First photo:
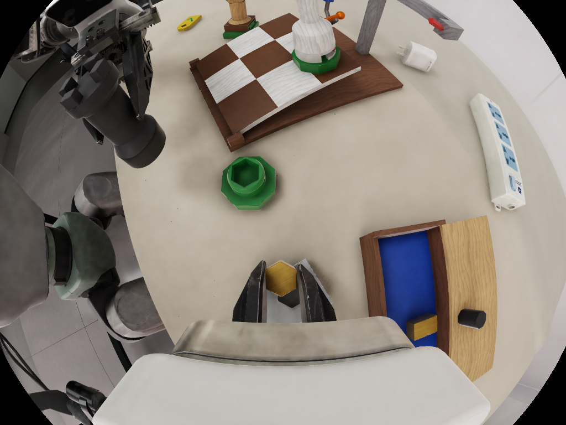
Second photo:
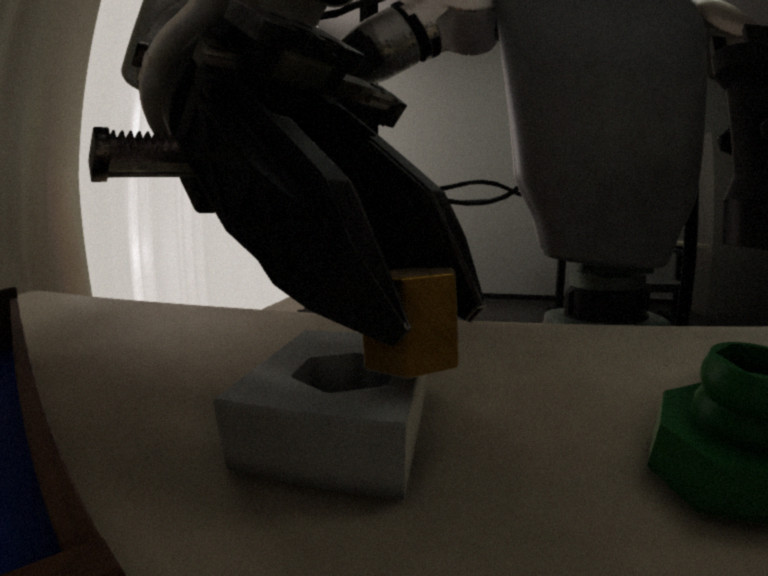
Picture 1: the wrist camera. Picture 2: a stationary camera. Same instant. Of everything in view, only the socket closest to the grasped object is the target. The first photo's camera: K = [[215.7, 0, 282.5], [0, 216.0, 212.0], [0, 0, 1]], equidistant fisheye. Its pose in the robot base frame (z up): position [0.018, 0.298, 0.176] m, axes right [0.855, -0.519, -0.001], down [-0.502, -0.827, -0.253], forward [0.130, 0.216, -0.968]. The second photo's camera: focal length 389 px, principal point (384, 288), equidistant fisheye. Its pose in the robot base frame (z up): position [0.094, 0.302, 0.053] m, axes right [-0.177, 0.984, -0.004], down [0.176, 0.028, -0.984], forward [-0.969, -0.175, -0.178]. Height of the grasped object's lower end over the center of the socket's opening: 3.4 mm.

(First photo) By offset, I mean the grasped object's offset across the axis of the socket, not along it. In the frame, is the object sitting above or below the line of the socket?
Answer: Above
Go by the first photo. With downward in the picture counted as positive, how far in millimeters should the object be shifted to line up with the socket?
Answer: +14.0 mm
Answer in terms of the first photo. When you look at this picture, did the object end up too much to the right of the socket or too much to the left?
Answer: left
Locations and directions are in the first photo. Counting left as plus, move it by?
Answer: -8.0 mm
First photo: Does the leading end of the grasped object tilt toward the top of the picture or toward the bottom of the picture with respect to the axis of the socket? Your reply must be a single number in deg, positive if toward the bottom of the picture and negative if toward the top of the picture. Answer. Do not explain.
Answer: -5
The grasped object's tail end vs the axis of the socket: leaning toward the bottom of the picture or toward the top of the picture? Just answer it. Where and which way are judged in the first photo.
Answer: Down
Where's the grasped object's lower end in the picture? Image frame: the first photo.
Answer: (281, 275)
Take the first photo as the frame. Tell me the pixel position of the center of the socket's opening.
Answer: (292, 294)
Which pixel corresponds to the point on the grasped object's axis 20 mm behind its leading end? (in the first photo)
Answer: (280, 279)
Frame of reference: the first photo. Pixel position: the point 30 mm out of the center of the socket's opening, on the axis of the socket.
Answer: (294, 300)
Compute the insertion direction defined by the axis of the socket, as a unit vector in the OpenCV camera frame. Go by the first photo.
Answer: [0.00, 0.25, 0.97]
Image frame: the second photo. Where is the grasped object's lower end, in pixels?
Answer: (413, 361)
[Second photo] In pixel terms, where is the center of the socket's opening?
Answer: (344, 370)
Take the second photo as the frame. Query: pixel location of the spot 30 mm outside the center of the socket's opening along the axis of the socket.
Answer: (341, 240)
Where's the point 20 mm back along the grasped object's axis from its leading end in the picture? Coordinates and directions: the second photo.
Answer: (408, 272)
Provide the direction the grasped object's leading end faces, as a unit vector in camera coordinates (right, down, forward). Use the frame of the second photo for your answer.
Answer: [0.07, 0.99, 0.12]
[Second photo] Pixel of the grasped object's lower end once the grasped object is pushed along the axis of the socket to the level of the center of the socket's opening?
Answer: (413, 375)
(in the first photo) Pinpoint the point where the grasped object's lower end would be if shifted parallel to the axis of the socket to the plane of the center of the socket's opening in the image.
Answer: (281, 275)
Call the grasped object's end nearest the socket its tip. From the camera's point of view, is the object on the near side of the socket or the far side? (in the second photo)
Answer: The near side.
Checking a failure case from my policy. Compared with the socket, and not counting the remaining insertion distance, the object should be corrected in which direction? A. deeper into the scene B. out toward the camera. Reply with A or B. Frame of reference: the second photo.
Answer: A
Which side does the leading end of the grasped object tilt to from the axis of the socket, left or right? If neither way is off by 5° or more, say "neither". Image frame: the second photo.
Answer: neither
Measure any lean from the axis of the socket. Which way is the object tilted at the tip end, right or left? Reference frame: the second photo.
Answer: Right
